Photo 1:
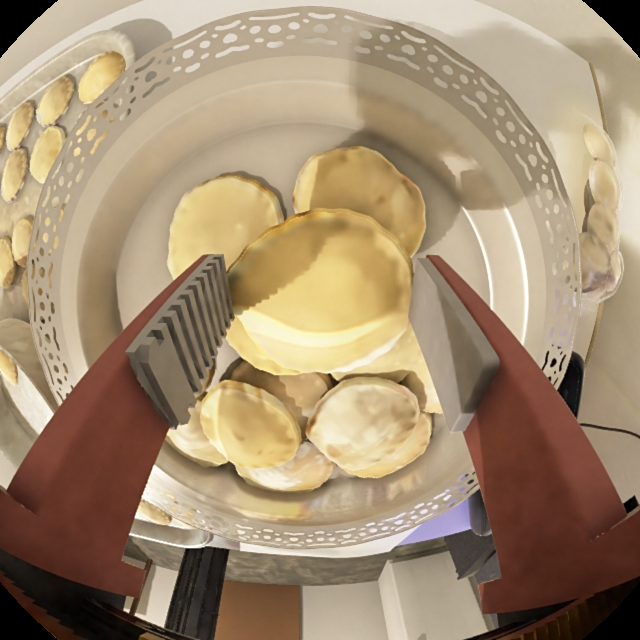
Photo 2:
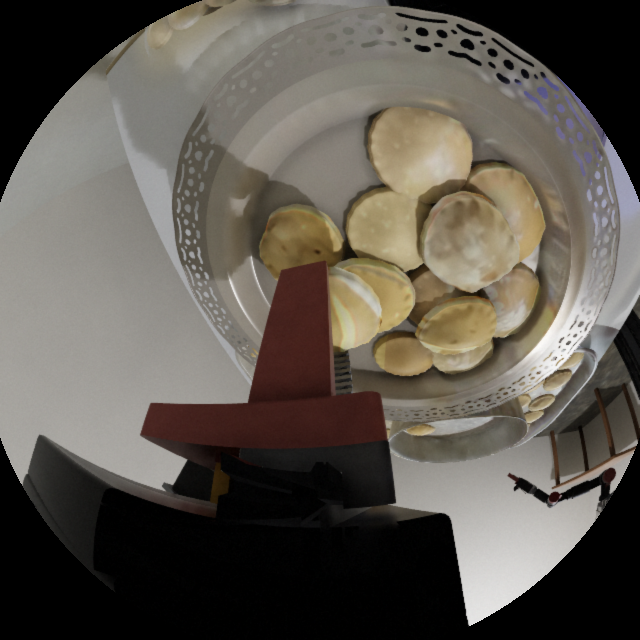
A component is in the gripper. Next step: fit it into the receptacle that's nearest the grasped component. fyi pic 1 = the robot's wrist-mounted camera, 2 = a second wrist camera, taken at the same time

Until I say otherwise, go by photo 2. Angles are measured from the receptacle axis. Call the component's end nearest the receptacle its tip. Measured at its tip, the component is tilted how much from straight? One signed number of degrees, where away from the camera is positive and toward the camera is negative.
-2°

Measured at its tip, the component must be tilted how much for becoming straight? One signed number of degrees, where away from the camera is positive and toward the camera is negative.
+2°

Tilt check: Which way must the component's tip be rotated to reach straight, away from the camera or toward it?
The tip must be rotated 2° away from the camera.

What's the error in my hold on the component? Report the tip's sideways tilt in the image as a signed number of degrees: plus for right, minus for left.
-6°

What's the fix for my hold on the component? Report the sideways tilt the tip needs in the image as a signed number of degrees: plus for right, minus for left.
6°

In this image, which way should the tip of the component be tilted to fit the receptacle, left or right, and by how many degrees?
Right, 6 degrees

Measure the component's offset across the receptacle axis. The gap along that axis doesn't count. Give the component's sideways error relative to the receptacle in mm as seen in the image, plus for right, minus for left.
-23 mm

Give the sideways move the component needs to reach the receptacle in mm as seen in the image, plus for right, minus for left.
+23 mm

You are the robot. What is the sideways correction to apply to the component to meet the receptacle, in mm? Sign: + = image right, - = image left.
+23 mm
